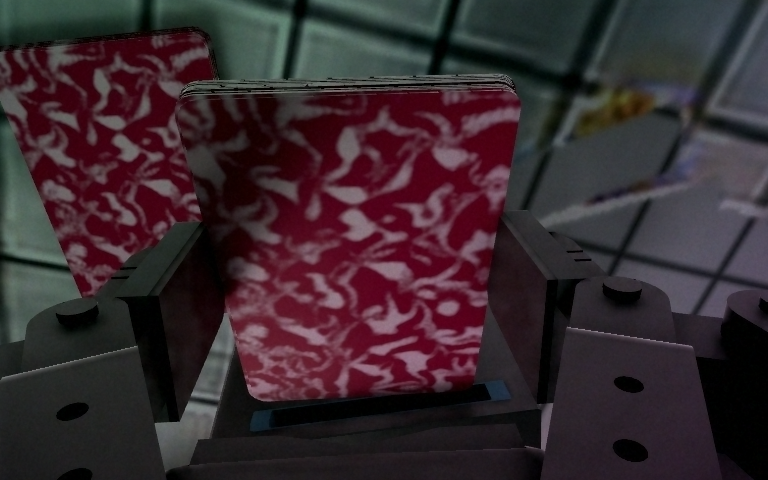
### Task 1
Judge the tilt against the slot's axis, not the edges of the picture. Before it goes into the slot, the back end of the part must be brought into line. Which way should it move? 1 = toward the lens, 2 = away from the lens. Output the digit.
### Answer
2
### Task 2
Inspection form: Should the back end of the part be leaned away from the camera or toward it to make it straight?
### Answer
The back end should be leaned 13.7° away from the camera.
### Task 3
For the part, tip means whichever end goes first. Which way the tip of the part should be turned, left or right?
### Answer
It should be turned to the right.
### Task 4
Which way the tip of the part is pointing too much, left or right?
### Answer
It points too much to the left.
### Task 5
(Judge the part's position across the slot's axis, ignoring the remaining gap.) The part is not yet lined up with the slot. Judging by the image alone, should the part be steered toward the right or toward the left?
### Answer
Toward the right
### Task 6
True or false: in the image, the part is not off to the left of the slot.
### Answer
False
